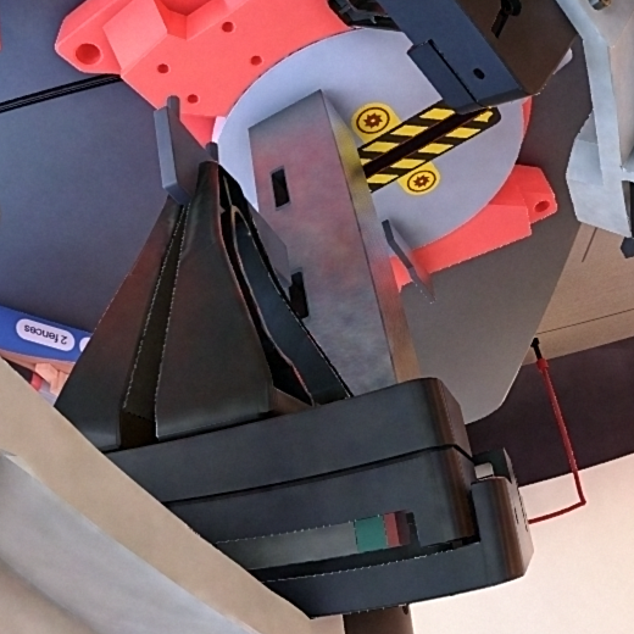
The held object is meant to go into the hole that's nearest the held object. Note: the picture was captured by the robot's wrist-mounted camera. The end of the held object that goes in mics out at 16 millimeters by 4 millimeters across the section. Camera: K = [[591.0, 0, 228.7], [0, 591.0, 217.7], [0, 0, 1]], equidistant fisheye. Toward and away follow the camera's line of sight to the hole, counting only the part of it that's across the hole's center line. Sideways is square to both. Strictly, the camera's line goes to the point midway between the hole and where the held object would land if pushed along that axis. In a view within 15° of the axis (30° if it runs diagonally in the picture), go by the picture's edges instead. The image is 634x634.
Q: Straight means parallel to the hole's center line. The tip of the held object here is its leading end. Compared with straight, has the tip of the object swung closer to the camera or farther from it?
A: farther
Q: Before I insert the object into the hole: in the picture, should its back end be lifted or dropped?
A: Dropped
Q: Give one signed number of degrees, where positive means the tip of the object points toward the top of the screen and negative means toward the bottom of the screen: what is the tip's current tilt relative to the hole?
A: -2.9
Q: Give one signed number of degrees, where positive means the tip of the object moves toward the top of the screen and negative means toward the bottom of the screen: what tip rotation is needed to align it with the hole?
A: 2.9
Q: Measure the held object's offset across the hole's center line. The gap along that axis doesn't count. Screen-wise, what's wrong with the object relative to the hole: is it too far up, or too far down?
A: It's too far up on the screen.
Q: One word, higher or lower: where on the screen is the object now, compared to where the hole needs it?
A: higher
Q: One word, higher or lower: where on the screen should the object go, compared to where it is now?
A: lower
